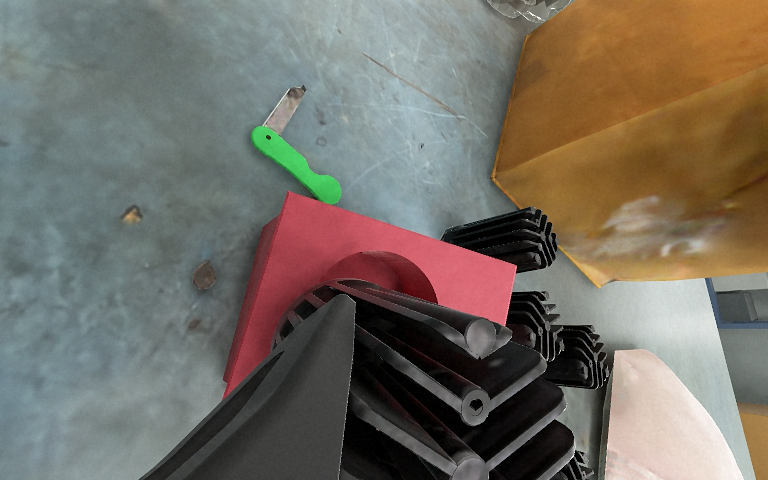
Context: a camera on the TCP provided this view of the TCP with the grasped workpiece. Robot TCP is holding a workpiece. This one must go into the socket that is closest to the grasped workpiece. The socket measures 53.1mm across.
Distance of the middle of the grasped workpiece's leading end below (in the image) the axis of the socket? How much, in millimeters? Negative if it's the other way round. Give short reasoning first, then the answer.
Leading end at (344, 348), socket at (376, 320)
Gap along the axis ≈ 4.2 mm
Pushed straight in, it lands at (342, 345)
Its miss has a component of 22.6 px down in the image
Scale that way ≈ 2.76 px/mm
Offset = 22.6 / 2.76 = 8.2 mm
=> 8.2
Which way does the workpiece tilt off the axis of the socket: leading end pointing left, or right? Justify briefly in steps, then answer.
Leading end at (344, 348)
50 mm back along its center line: (399, 406)
If it were straight, that would be at (393, 408)
The difference has a component of 6.3 px right
At about 4.56 px/mm, that's 6.3 / 4.56 = 1.4 mm
Its tail end leans asin(1.4 / 50) = 2° that way, so its leading end points left
=> Left
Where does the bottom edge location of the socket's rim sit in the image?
(376, 393)
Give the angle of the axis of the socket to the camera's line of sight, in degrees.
20
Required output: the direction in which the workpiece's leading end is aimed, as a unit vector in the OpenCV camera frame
[-0.34, 0.07, 0.94]
